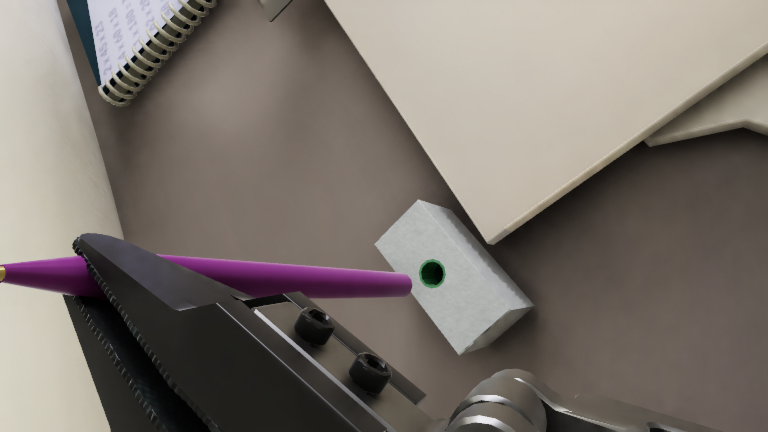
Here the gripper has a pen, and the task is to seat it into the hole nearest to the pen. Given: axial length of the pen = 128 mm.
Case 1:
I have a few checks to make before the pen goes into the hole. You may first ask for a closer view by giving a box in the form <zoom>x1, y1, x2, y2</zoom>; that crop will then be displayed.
<zoom>330, 210, 480, 360</zoom>
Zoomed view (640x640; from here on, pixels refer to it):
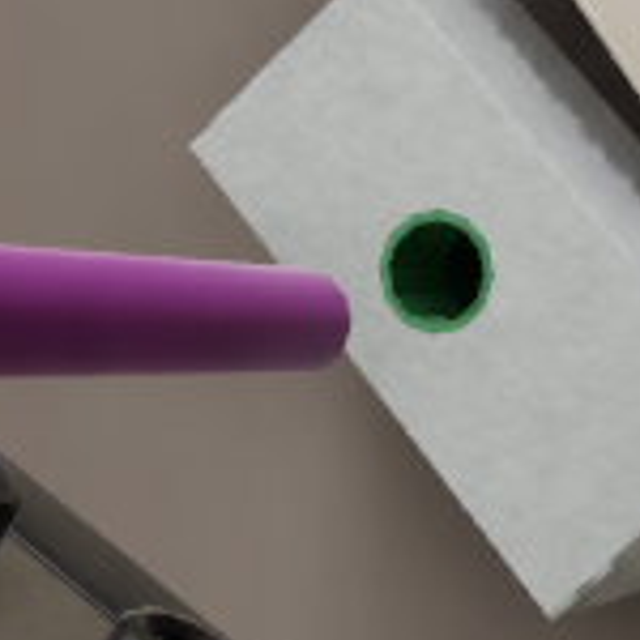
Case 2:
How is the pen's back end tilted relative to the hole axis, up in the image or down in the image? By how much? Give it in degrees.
Up, 1°
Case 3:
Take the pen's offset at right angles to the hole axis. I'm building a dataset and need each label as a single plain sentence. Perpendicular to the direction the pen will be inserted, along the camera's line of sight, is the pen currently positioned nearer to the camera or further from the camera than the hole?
It is positioned nearer to the camera.
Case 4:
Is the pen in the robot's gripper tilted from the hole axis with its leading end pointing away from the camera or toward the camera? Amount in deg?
0°
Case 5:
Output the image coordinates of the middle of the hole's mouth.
(435, 271)
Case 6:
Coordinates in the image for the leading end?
(304, 321)
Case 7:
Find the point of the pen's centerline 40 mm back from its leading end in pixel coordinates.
(31, 313)
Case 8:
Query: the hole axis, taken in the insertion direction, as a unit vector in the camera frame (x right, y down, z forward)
[0.49, 0.11, 0.87]
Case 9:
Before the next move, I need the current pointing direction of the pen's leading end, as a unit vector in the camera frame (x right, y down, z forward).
[0.48, 0.13, 0.87]
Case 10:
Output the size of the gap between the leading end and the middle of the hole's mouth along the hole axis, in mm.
30 mm
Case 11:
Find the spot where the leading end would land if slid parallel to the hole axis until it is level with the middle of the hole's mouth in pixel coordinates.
(453, 318)
